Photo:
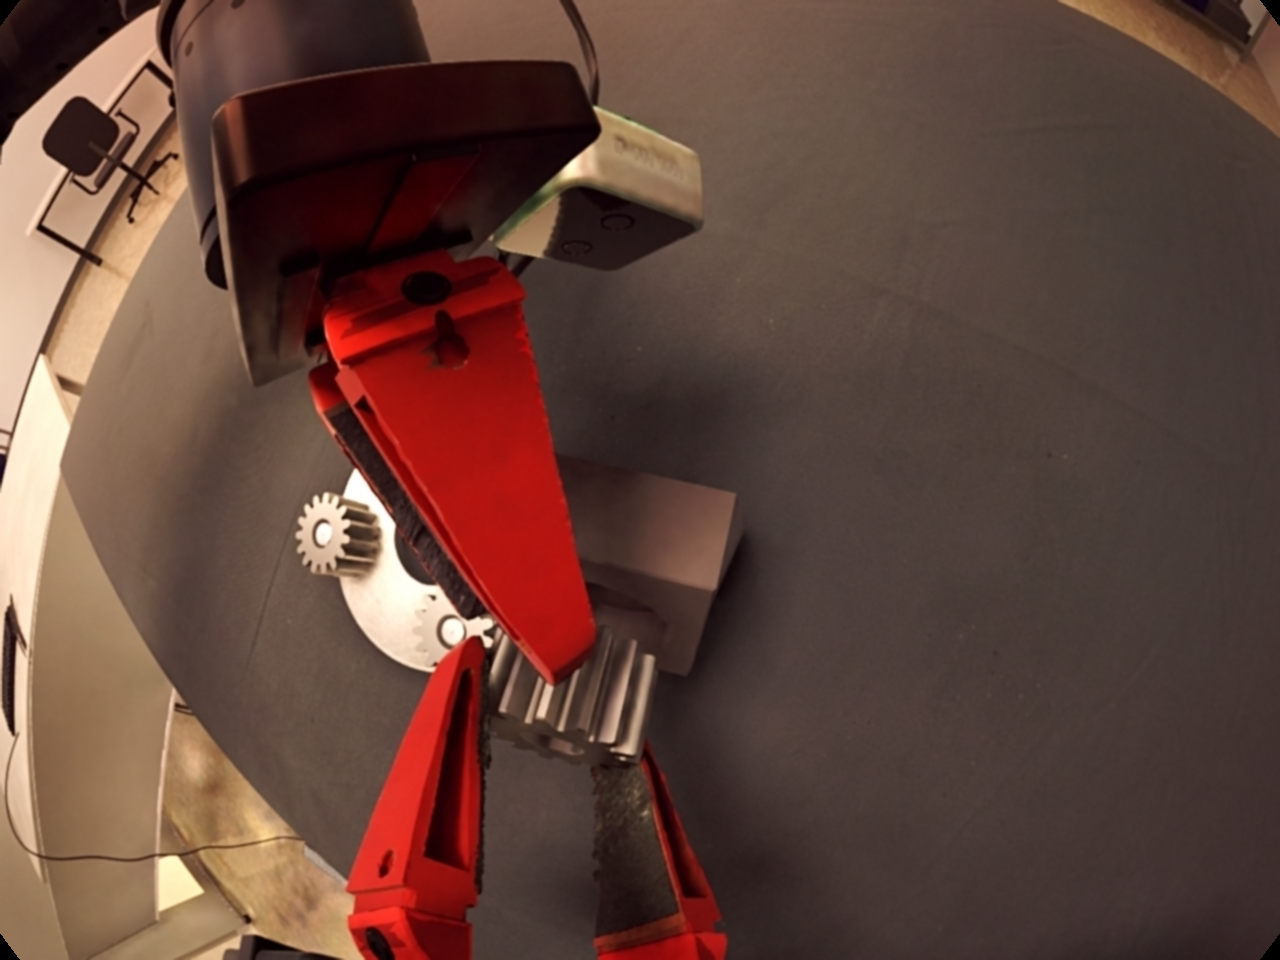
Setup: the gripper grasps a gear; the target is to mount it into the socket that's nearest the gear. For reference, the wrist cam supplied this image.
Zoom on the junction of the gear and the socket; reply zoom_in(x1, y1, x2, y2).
zoom_in(270, 420, 730, 880)
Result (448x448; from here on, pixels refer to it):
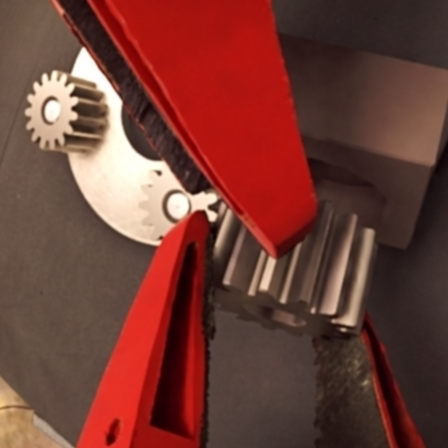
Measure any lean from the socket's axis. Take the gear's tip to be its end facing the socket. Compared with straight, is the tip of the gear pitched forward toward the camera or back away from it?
The tip is pitched back away from the camera.
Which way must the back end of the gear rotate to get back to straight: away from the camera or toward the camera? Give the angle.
Away from the camera, 4°
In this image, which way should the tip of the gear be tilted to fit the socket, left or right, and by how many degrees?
Right, 3 degrees
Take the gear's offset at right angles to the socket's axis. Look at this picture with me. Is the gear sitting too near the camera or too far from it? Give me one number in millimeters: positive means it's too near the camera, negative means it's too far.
+20 mm
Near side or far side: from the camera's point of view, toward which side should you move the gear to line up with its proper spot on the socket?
Far side
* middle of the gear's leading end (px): (299, 226)
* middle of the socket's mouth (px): (320, 193)
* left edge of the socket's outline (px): (253, 168)
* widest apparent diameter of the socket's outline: 142 px
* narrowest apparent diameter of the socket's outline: 55 px
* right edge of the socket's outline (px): (388, 215)
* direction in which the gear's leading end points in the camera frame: [0.19, -0.72, 0.66]
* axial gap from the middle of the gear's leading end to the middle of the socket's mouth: 20 mm
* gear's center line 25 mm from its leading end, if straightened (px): (268, 313)
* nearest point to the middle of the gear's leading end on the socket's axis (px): (300, 249)
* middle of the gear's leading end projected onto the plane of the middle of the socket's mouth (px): (321, 164)
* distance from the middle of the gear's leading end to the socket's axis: 20 mm
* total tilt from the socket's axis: 5 deg
